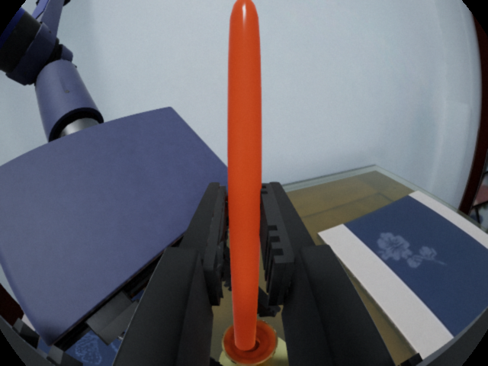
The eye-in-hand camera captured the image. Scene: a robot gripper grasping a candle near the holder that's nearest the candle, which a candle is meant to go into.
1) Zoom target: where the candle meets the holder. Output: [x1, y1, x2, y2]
[190, 246, 310, 366]
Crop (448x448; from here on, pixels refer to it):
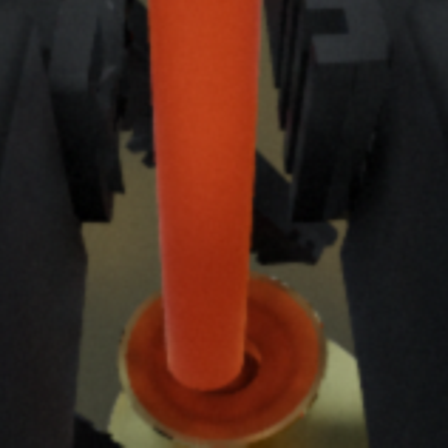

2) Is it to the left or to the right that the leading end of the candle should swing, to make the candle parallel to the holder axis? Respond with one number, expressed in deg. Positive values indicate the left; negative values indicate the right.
-9

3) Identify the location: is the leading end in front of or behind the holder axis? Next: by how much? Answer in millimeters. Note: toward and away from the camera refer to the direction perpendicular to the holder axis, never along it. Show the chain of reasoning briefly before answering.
Leading end at (205, 362), holder at (221, 354)
Gap along the axis ≈ 6.4 mm
Pushed straight in, it lands at (209, 374)
Its miss has a component of 16.1 px toward the viewer
Scale that way ≈ 5.26 px/mm
Offset = 16.1 / 5.26 = 3.1 mm
Final answer: 3.1 mm in front

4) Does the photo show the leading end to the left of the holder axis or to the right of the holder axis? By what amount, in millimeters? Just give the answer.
2.9 mm left

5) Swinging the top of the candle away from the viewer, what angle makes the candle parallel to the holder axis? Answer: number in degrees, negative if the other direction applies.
-9

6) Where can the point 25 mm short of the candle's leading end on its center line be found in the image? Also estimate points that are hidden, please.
(205, 276)

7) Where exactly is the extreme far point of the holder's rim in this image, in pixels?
(197, 281)

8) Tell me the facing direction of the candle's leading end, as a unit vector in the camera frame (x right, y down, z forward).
[0.00, 0.97, 0.23]
